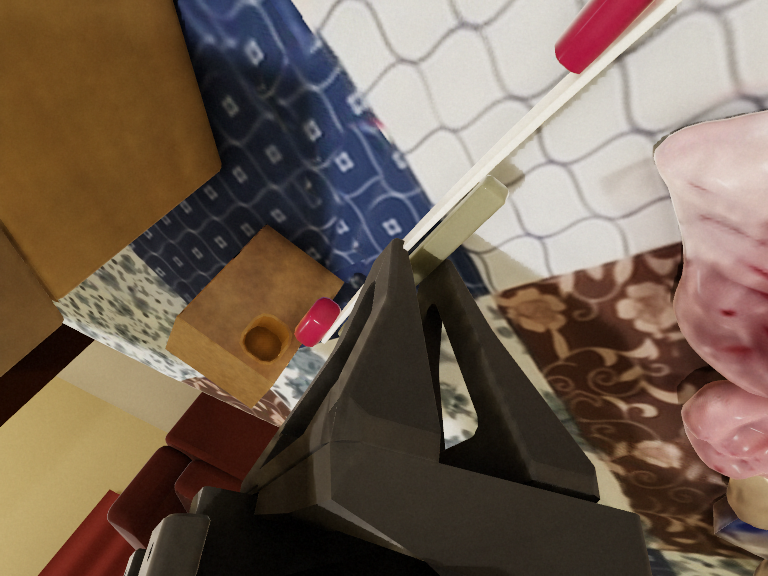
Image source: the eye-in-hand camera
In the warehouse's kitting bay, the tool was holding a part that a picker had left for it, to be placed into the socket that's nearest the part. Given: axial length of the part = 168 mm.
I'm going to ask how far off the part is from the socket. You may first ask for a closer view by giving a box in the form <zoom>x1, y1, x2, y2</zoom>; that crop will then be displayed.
<zoom>190, 230, 370, 410</zoom>
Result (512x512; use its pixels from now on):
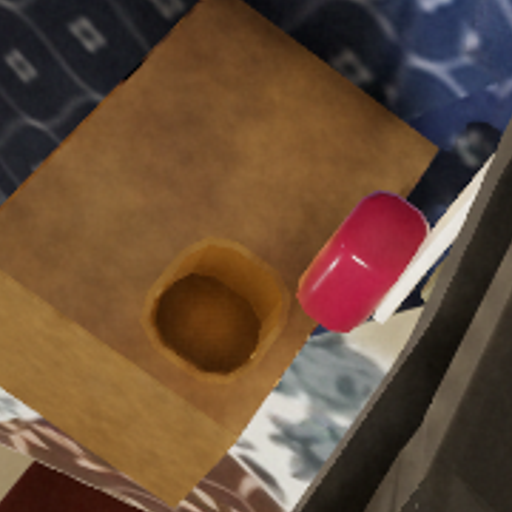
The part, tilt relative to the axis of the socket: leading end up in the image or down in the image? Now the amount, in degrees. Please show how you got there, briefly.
Leading end at (337, 291)
50 mm back along its center line: (485, 127)
If it were straight, that would be at (481, 128)
The difference has a component of 1.7 px up in the image
At about 6.93 px/mm, that's 1.7 / 6.93 = 0.2 mm
Its back end leans asin(0.2 / 50) = 0° that way
Answer: 0°
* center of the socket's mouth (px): (217, 308)
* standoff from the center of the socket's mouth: 7.2 mm
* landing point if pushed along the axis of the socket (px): (320, 310)
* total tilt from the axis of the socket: 1°
